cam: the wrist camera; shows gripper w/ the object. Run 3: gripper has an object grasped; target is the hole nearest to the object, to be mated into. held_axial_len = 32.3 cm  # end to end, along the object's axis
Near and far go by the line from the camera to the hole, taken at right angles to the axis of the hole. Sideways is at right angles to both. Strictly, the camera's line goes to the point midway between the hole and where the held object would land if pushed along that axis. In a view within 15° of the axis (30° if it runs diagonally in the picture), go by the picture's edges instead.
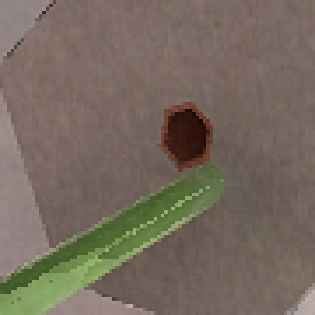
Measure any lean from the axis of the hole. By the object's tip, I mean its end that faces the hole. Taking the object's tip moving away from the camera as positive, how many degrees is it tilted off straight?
6°
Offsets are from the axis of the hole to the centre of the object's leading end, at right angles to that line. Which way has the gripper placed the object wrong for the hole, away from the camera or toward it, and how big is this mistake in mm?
Toward the camera, 0.7 mm.
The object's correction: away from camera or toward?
Away from the camera.
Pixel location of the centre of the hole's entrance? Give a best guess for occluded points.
(186, 135)
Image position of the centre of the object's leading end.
(211, 181)
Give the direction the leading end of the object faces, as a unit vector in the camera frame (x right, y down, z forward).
[0.35, -0.18, 0.92]
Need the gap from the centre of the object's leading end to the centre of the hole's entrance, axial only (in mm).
0.9 mm
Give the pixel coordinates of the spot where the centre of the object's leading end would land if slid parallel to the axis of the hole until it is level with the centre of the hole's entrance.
(215, 179)
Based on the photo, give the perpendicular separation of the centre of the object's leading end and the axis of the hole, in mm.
4.5 mm
